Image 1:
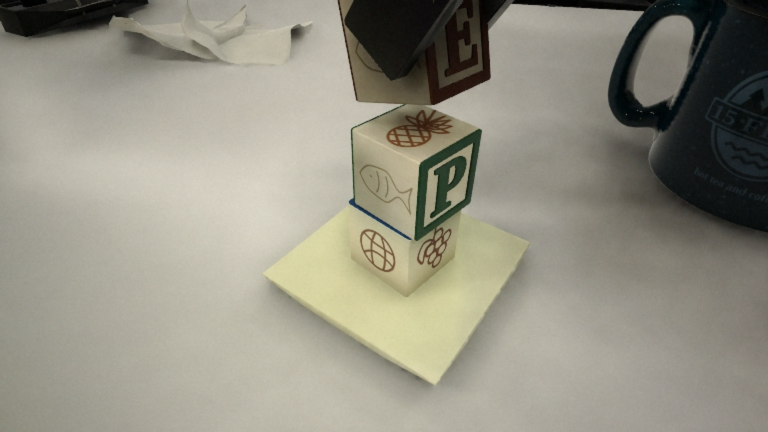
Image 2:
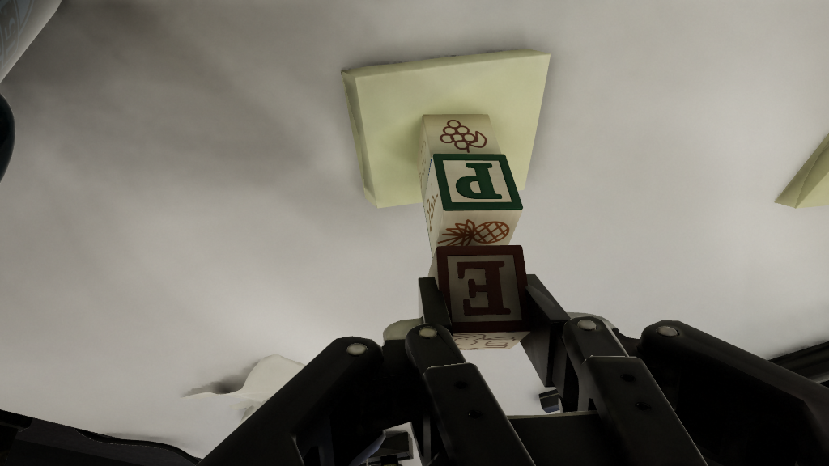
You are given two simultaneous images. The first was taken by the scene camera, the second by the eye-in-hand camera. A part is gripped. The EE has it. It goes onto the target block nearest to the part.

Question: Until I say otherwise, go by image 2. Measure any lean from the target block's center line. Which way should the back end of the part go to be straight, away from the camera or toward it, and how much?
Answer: Toward the camera, 14 degrees.

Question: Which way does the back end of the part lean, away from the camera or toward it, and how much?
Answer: Away from the camera, 14 degrees.

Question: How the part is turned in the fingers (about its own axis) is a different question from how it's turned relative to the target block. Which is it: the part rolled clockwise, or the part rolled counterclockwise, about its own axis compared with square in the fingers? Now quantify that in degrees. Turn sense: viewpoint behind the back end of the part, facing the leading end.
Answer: Clockwise, 2°

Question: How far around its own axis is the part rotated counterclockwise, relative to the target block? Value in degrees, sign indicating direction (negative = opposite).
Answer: 3

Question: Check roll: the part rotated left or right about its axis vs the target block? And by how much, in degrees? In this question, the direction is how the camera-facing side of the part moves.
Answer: Left, 3°

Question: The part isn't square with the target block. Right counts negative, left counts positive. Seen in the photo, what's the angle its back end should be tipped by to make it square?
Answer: -7°

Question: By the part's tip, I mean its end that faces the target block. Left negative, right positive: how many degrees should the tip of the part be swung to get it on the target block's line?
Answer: -7°

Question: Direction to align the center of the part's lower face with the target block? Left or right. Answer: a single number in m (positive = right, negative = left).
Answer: 0.0037

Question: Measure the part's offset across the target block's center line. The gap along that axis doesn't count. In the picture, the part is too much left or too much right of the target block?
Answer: Too much left
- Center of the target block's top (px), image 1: (416, 128)
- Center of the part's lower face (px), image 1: (423, 91)
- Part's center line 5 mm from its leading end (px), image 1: (421, 74)
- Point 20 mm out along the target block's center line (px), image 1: (420, 65)
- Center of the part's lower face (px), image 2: (471, 260)
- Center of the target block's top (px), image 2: (476, 235)
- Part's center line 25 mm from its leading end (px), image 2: (478, 328)
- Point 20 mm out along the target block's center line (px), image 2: (486, 279)
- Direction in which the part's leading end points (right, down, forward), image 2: [-0.04, -0.91, 0.41]
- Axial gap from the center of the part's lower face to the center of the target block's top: 0.0109 m
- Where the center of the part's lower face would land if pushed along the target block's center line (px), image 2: (466, 237)
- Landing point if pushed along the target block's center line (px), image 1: (421, 123)

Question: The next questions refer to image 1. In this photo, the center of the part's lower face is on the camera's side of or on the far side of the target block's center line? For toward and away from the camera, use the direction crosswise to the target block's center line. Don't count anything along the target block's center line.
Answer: Far side

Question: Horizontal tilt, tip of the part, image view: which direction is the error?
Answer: Right
